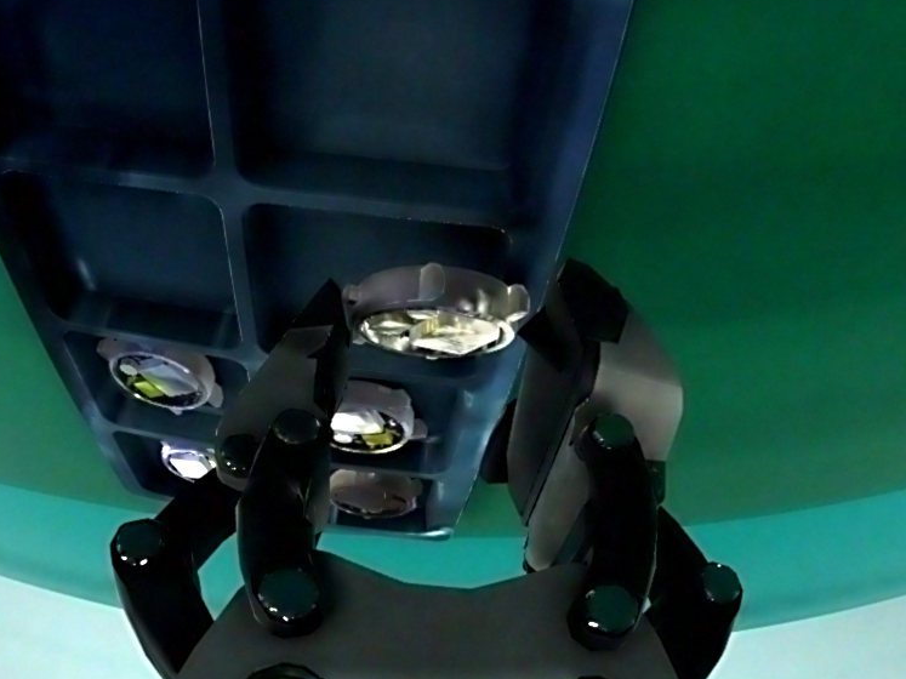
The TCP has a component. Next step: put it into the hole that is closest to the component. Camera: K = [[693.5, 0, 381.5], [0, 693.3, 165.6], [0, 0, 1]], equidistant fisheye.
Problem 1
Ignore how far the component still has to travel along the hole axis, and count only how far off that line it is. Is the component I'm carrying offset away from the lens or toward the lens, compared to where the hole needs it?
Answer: It's offset toward the lens.
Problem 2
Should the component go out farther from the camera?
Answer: Yes
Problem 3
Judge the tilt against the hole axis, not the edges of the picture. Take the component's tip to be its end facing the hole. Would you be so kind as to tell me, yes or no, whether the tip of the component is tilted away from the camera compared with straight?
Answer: No
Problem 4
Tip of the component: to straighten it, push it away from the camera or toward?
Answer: Away
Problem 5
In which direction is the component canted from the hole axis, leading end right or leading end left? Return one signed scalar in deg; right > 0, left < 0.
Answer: -1
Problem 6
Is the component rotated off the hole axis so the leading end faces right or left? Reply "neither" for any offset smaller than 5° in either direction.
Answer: neither
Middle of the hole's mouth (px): (371, 303)
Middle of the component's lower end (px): (435, 294)
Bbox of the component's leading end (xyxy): [356, 261, 515, 320]
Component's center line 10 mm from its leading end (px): (433, 335)
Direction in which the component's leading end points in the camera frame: [0.09, -0.85, 0.53]
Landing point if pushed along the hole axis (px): (437, 262)
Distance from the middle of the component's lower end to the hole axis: 23.3 mm
